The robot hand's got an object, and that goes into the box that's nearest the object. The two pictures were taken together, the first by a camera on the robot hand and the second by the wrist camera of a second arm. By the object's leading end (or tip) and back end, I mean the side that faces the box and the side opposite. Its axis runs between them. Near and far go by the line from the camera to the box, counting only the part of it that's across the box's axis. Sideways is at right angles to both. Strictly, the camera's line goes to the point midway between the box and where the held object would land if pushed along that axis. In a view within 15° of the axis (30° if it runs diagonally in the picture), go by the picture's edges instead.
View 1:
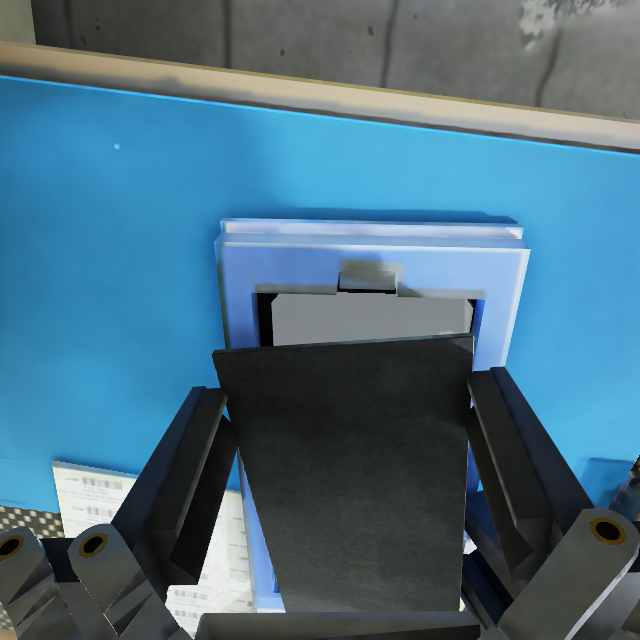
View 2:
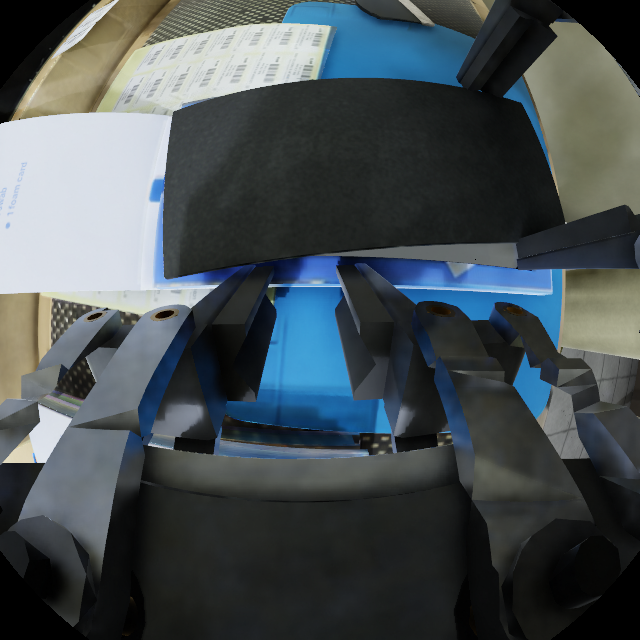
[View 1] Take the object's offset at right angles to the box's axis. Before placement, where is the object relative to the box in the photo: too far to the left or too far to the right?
It's too far to the right.

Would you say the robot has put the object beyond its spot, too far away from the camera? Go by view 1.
Yes

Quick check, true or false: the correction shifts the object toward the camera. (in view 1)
True

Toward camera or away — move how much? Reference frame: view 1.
4.2 mm toward the camera.

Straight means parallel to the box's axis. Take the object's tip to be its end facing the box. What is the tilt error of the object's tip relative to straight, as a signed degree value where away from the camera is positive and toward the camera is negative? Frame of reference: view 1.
-3°

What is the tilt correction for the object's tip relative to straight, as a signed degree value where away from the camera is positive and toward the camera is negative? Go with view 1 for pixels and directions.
+3°

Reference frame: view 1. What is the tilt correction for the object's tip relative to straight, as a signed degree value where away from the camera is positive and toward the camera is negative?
+3°

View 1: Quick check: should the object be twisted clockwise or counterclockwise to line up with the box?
clockwise
